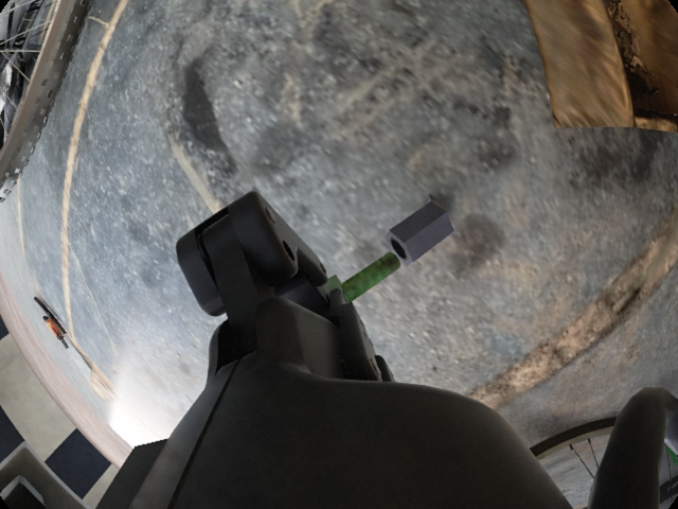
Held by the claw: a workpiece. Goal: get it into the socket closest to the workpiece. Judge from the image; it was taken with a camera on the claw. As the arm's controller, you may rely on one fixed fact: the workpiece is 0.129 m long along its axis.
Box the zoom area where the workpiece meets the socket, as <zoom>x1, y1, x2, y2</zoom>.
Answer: <zoom>340, 210, 450, 320</zoom>
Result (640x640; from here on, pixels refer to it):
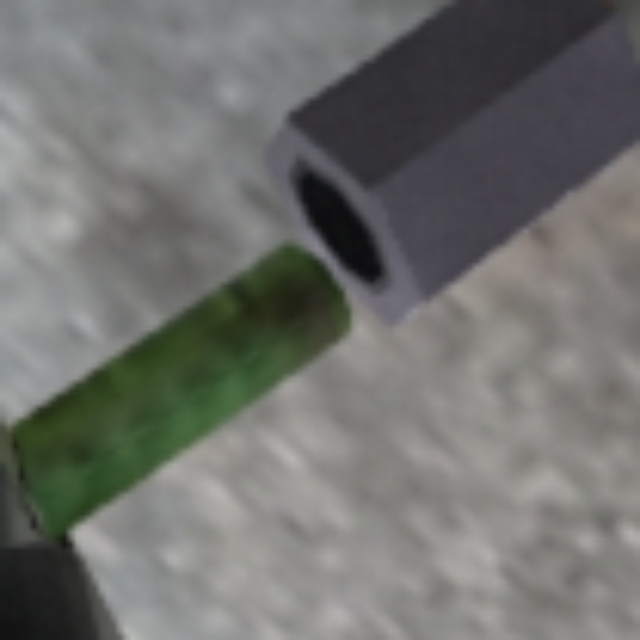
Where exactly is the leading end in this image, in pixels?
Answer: [321, 286]
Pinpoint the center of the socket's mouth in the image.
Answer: [338, 227]
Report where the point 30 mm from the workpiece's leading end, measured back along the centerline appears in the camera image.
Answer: [98, 438]
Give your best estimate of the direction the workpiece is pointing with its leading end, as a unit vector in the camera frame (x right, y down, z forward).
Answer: [0.82, -0.52, 0.24]
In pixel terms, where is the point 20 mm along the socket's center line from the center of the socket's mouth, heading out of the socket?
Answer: [193, 329]
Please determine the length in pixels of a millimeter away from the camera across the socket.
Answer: 2.9
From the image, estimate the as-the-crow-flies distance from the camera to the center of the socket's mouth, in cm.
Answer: 18.3 cm
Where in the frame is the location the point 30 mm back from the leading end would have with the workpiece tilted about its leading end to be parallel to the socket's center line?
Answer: [96, 444]
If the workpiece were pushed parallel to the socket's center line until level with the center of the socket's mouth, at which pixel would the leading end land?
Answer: [360, 258]
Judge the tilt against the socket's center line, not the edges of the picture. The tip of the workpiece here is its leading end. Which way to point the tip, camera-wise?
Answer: Toward the camera.
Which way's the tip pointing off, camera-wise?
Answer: Away from the camera.
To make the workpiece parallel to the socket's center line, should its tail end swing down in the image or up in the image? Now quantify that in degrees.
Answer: Down, 0.8 degrees
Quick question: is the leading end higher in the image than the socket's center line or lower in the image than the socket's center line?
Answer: Lower
